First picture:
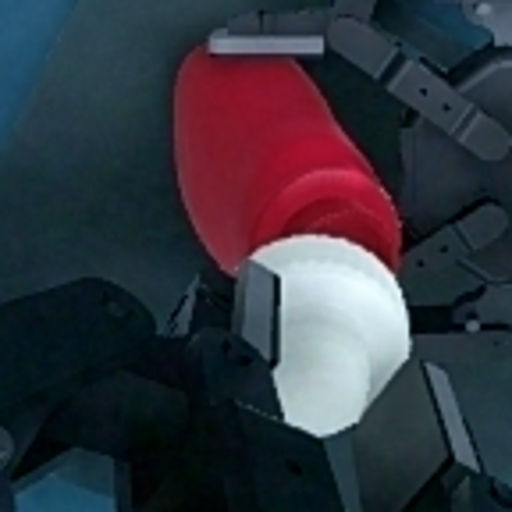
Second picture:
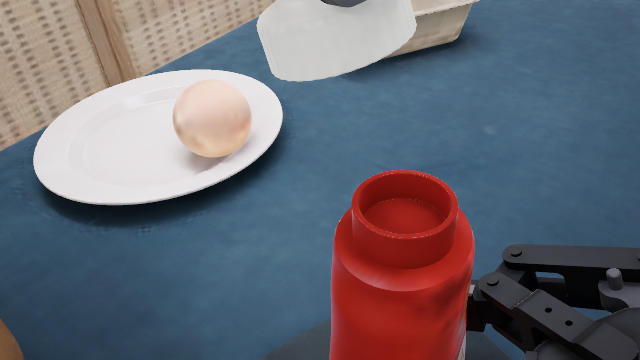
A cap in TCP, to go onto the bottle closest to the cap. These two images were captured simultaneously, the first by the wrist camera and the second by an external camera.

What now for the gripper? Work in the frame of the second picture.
Tilt the cap's rear end 14 degrees to the right and 5 degrees nearer to the camera, pivoting on its leading end. Shift the cap 0.016 m to the right and 0.013 m nearer to the camera. Then push it straight on.
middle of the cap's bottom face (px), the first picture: (311, 322)
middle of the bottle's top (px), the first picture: (343, 268)
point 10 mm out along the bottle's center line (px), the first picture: (356, 283)
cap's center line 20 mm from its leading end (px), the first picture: (313, 370)
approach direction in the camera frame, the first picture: [-0.27, -0.26, 0.93]
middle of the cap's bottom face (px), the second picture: (342, 46)
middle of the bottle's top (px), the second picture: (404, 201)
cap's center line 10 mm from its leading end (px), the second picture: (331, 9)
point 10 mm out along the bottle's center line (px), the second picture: (405, 173)
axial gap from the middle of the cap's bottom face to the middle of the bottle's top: 0.041 m
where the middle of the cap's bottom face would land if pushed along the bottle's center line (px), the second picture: (347, 172)
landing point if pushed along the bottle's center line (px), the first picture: (264, 252)
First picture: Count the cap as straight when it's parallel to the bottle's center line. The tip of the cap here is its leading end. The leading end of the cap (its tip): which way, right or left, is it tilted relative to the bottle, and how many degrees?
Right, 15°
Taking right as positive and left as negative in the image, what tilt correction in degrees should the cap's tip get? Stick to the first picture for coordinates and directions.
-15°
